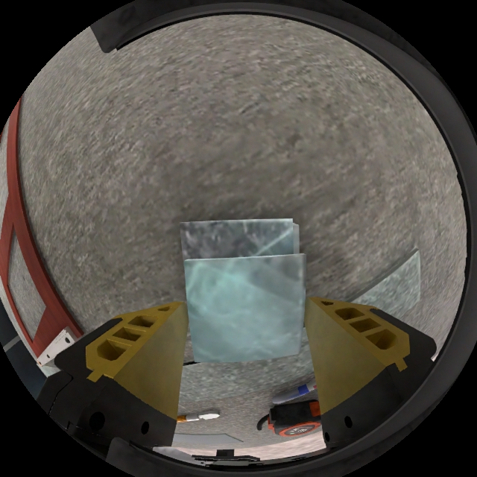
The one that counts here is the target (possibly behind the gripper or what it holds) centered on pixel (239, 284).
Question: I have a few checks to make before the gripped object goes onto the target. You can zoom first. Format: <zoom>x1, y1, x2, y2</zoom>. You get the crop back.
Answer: <zoom>80, 150, 340, 410</zoom>
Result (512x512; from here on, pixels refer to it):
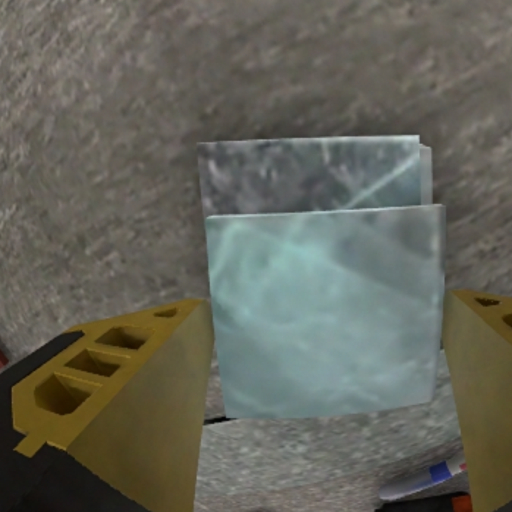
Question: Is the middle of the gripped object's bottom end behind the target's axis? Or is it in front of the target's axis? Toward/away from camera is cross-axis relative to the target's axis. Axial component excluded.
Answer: behind
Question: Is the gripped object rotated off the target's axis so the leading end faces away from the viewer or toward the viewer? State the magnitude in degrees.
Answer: 10 deg away
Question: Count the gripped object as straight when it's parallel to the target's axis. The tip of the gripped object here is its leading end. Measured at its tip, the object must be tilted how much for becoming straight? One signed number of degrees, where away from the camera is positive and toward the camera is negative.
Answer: -10°
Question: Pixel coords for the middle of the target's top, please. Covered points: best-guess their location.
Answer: (315, 264)
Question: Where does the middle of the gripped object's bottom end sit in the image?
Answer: (327, 322)
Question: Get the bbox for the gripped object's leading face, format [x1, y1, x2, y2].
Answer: [208, 204, 439, 406]
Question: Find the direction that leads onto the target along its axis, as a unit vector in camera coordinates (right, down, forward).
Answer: [0.03, -0.17, 0.98]
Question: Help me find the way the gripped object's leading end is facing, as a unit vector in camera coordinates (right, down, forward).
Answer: [0.02, 0.00, 1.00]
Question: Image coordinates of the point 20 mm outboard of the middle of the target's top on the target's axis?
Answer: (313, 298)
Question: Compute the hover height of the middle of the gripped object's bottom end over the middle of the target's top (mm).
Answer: 8.3
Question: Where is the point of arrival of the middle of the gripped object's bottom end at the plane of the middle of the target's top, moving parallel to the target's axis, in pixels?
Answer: (327, 307)
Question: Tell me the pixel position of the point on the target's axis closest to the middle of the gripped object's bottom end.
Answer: (314, 276)
